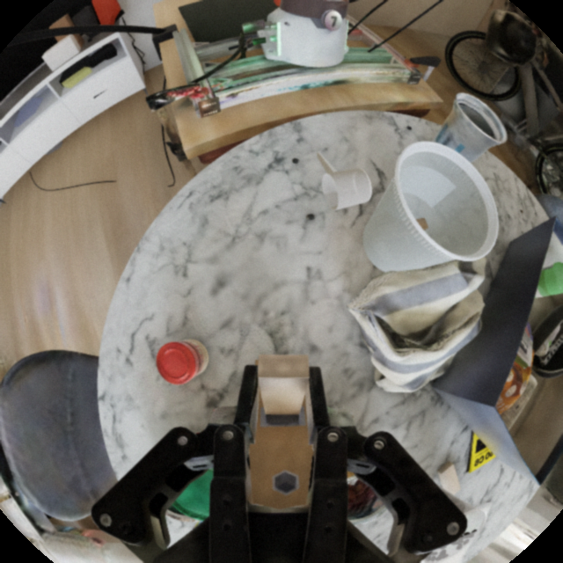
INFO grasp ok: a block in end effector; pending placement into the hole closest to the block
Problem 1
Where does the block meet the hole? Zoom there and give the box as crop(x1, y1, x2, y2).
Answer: crop(200, 270, 370, 440)
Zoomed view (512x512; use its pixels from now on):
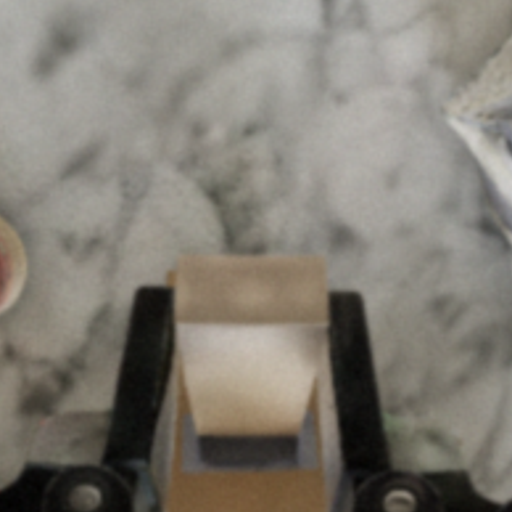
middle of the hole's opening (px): (249, 441)
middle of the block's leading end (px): (248, 411)
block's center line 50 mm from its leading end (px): (249, 343)
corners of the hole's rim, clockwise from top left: (195, 419), (300, 415), (305, 463), (194, 467)
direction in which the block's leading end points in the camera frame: [0.00, 0.70, 0.71]
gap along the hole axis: 10 mm
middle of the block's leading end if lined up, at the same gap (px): (248, 419)
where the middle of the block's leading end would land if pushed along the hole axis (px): (248, 433)
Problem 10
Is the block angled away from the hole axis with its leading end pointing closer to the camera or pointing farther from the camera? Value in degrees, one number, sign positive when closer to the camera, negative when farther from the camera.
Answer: -21
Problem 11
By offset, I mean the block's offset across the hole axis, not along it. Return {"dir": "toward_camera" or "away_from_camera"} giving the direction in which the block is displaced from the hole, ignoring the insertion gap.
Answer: {"dir": "away_from_camera"}
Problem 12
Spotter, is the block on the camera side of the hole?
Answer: No
